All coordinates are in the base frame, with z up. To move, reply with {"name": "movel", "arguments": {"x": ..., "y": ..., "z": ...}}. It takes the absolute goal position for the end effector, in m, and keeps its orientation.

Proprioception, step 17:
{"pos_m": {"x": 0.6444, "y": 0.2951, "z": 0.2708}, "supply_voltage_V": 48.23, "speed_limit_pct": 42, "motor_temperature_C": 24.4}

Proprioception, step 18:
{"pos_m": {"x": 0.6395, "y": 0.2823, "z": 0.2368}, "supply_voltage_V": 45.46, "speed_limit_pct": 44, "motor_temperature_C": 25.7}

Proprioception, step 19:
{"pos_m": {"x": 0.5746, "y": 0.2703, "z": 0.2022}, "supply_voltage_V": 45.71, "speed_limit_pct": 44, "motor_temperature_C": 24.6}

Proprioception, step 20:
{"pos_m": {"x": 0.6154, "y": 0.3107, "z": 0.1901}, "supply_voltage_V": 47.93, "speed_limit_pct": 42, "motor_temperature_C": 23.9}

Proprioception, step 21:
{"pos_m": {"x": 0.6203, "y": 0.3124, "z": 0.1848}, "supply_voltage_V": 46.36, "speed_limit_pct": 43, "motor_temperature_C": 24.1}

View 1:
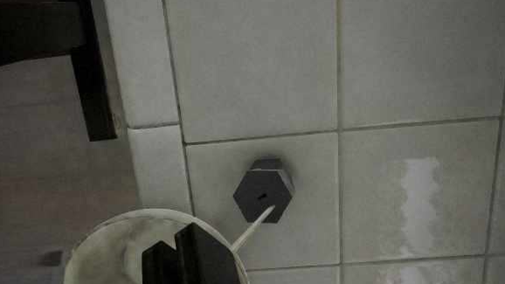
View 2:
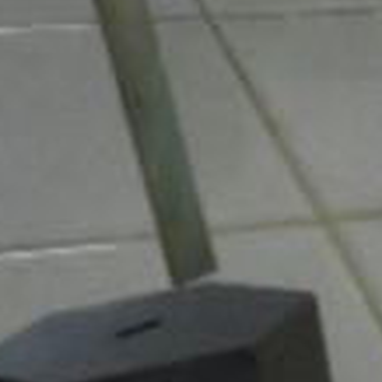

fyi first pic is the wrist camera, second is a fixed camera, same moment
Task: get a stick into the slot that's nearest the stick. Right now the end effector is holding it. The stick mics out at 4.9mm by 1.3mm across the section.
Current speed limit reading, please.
43%
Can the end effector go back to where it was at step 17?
{"name": "movel", "arguments": {"x": 0.6444, "y": 0.2951, "z": 0.2708}}
